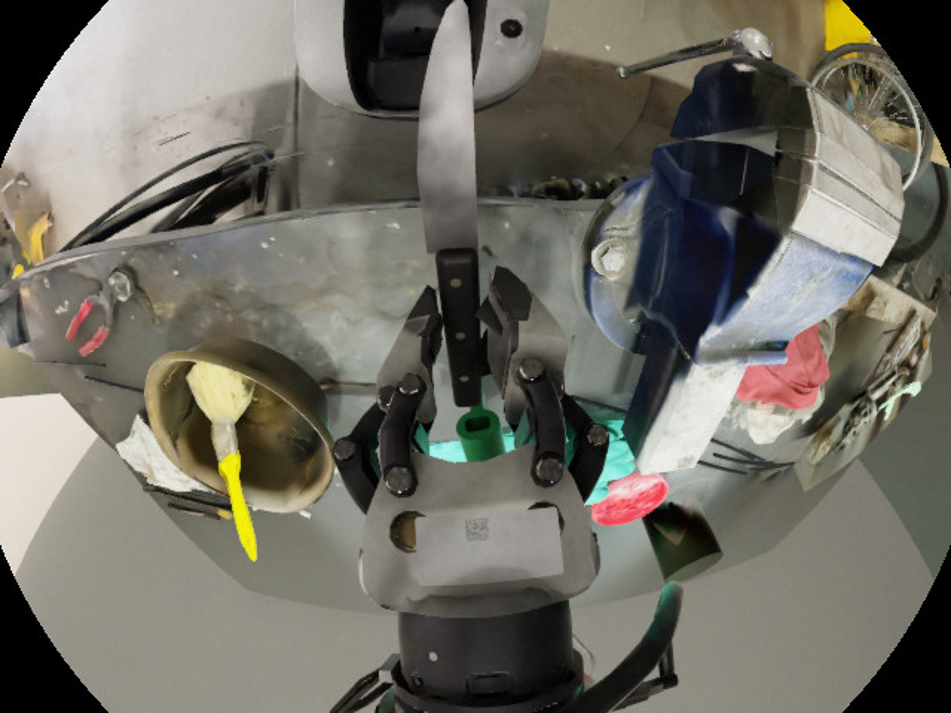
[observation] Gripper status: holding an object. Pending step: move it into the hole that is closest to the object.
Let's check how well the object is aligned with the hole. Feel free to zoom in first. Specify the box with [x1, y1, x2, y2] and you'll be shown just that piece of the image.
[400, 280, 590, 470]
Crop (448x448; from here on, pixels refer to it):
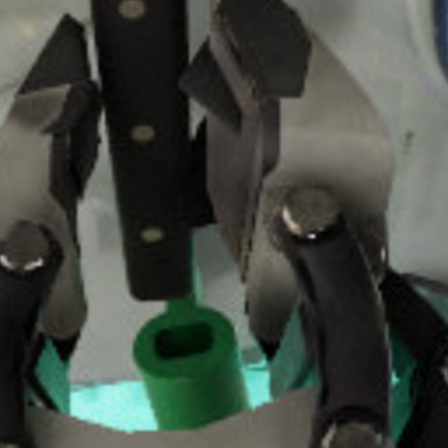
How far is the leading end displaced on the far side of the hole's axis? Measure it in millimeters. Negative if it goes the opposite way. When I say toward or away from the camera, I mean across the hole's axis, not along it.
-8.4
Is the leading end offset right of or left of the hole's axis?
left
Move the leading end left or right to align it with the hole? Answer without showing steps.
right
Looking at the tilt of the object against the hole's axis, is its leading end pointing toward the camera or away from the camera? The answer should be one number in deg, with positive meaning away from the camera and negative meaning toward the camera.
17
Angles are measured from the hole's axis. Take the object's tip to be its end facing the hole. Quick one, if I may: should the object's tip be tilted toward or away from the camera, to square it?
Toward
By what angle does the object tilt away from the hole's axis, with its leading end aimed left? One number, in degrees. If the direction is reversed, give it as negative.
6
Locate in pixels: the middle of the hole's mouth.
(183, 340)
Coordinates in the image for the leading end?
(161, 287)
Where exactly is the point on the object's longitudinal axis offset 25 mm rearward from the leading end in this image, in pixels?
(156, 226)
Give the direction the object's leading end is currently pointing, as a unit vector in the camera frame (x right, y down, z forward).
[0.03, 0.66, 0.75]
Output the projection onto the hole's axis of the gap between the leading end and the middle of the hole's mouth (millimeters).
28.2 mm
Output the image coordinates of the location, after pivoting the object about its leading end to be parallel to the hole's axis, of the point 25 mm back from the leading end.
(139, 209)
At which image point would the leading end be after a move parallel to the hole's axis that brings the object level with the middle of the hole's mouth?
(183, 362)
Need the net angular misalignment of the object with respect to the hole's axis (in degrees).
18 degrees
